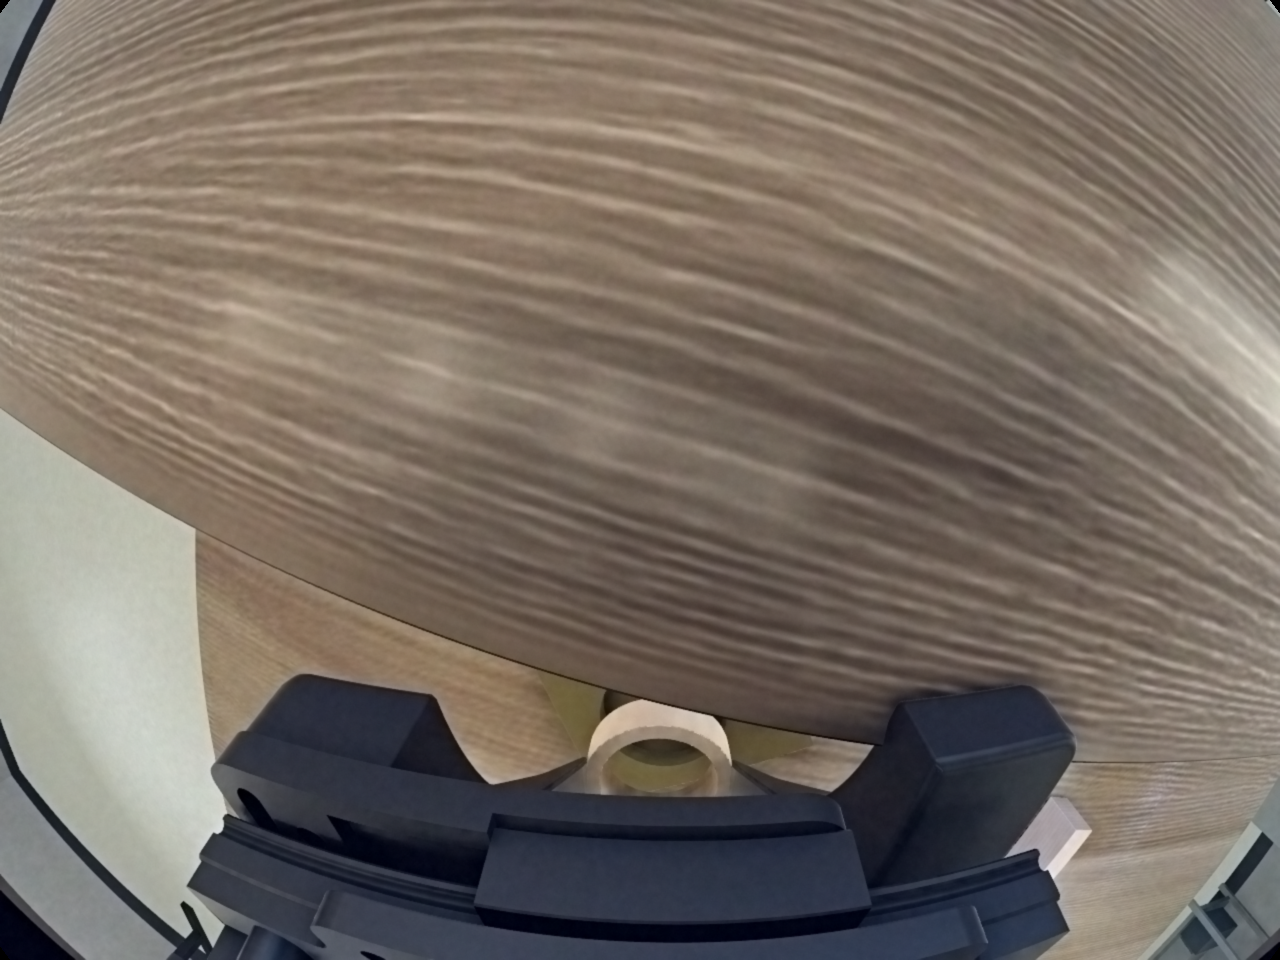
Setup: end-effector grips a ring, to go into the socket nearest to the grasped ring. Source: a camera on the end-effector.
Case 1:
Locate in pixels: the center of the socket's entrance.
(662, 718)
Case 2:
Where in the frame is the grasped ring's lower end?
(659, 753)
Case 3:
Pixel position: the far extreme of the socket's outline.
(657, 766)
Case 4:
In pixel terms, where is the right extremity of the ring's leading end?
(727, 756)
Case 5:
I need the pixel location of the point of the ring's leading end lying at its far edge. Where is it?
(653, 802)
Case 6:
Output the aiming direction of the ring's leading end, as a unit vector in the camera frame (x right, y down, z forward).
[0.04, -0.15, 0.99]
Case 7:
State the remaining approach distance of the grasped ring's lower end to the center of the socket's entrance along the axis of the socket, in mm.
34.8 mm
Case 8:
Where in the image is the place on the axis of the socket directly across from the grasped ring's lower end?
(656, 777)
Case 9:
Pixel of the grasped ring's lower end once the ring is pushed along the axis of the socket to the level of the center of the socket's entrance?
(665, 695)
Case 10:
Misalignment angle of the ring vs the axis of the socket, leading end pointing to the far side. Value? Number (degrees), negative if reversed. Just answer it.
1
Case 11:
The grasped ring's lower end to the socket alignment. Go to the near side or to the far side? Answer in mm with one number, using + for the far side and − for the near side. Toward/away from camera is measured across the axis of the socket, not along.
9.9
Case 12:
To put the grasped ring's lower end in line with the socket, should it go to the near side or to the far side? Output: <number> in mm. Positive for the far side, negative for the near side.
9.9
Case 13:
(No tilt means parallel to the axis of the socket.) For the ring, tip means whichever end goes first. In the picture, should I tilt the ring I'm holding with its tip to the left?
No
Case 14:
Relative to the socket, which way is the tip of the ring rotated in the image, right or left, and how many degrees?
Left, 3 degrees
